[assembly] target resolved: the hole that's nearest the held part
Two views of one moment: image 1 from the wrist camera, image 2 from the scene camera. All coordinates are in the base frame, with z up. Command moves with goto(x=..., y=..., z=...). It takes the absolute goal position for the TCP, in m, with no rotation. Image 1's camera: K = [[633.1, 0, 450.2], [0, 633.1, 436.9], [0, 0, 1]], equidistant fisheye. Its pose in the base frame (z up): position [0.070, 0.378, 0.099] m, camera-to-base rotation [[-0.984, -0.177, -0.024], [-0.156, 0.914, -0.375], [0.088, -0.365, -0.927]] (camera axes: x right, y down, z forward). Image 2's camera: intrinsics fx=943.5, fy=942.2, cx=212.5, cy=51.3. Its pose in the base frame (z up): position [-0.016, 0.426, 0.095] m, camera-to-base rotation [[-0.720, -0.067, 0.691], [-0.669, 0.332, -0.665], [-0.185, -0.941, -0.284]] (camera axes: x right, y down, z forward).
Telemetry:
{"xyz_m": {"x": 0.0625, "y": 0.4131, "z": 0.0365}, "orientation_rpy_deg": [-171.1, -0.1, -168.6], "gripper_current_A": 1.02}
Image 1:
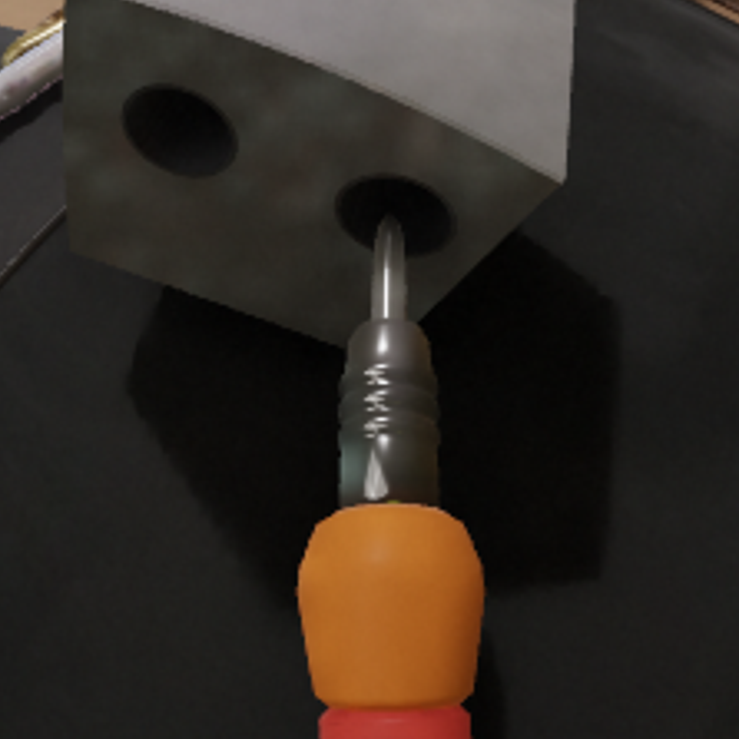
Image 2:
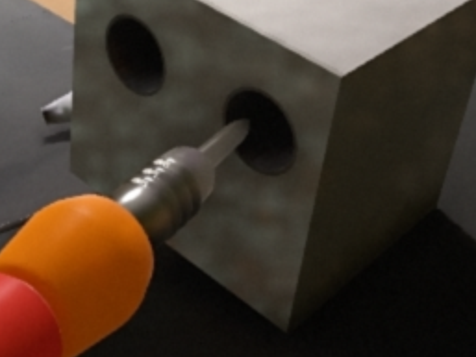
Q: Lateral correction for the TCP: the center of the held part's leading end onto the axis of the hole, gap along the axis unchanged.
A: goto(x=0.0622, y=0.4131, z=0.0342)
